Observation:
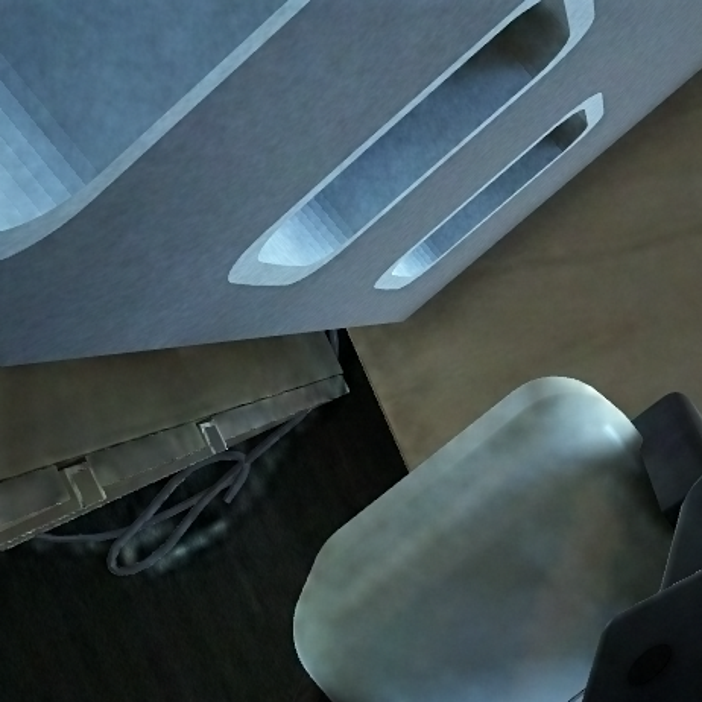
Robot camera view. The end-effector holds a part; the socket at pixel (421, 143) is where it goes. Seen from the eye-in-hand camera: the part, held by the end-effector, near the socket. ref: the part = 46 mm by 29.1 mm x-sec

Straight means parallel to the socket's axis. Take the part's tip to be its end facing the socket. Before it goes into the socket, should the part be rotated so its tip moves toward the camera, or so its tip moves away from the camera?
It should be rotated so its tip moves away from the camera.

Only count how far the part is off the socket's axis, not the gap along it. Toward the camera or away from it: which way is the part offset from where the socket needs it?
Toward

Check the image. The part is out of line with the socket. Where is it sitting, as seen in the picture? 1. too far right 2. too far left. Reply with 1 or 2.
2
